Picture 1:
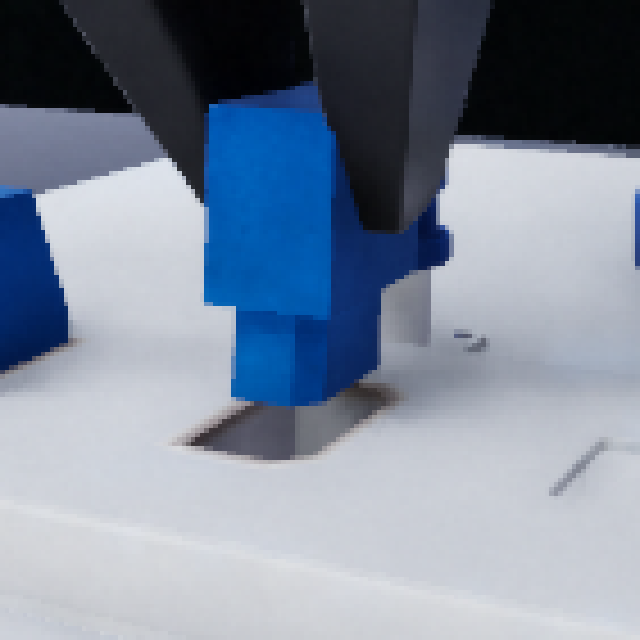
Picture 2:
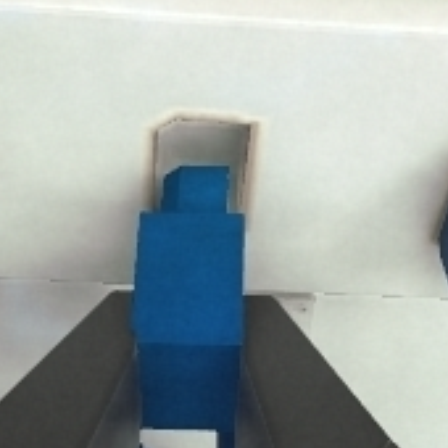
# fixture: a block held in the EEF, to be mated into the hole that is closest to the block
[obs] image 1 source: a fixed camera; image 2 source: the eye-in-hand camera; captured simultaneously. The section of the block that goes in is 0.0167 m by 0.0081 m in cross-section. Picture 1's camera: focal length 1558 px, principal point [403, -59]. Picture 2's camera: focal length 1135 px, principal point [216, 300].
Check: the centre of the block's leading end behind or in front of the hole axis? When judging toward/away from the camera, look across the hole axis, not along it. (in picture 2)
behind
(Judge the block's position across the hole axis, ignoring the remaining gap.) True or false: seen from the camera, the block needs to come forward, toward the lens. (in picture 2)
True
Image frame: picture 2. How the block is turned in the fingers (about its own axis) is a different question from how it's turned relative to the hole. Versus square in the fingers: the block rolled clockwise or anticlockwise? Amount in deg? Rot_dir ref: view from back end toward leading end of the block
anticlockwise, 1 degree
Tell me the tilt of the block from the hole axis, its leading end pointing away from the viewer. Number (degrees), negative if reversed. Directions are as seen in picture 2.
-2
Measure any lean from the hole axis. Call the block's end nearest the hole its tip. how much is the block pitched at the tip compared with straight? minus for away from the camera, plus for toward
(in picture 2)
+2°
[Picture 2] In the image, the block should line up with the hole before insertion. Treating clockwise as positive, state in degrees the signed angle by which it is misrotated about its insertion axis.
-3°
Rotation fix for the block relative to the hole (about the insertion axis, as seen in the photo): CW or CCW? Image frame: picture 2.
CW
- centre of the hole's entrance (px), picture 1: [297, 416]
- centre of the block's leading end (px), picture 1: [312, 379]
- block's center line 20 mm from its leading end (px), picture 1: [318, 160]
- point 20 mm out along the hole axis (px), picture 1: [295, 195]
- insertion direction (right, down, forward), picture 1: [0.00, 1.00, 0.04]
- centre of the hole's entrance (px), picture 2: [198, 177]
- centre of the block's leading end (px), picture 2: [196, 207]
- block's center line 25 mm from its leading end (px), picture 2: [188, 383]
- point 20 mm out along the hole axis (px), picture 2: [195, 309]
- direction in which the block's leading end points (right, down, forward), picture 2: [0.03, -0.85, 0.53]
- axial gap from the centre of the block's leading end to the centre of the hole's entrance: 2.5 mm
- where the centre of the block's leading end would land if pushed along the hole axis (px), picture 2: [197, 192]
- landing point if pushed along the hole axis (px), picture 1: [313, 406]
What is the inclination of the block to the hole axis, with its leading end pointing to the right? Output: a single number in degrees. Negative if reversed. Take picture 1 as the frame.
-2
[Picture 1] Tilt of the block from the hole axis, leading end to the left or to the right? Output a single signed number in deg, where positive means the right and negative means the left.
-2
